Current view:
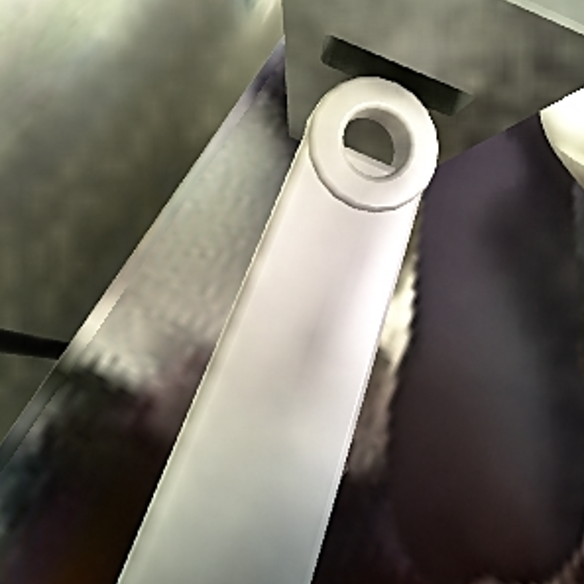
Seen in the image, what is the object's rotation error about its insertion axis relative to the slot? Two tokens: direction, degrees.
clockwise 9

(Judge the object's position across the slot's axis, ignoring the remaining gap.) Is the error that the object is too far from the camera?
Yes
